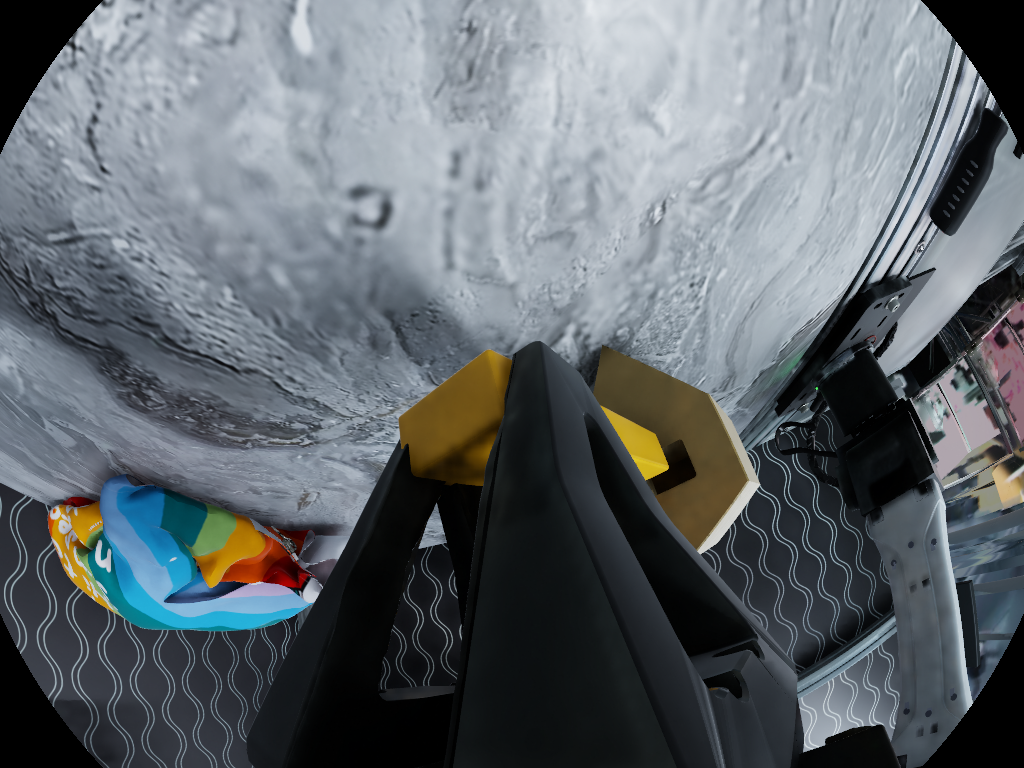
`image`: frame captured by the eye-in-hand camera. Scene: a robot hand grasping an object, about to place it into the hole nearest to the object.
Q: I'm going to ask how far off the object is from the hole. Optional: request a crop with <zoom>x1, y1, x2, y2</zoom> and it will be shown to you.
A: <zoom>340, 270, 730, 660</zoom>
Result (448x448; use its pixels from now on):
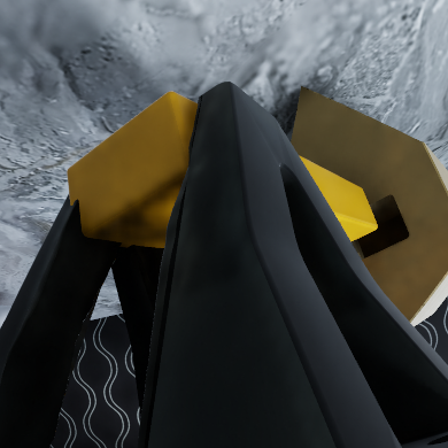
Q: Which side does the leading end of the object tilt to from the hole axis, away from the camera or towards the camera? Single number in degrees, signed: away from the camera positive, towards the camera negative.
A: 1
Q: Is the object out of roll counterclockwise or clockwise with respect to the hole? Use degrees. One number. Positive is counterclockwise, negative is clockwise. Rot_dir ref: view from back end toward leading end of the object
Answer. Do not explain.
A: 0
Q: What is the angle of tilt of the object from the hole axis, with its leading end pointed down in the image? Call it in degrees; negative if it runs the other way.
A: 1
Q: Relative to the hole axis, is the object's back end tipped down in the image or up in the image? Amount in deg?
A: up, 1°
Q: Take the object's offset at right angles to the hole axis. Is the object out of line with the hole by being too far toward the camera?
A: No
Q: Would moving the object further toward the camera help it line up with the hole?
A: Yes
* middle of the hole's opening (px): (363, 233)
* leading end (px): (333, 226)
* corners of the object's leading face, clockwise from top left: (289, 223), (362, 186), (379, 228), (303, 264)
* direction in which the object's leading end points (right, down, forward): [0.63, 0.27, 0.73]
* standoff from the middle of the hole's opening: 11.9 mm
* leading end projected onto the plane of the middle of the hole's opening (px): (346, 228)
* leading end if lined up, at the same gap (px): (351, 231)
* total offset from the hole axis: 6.5 mm
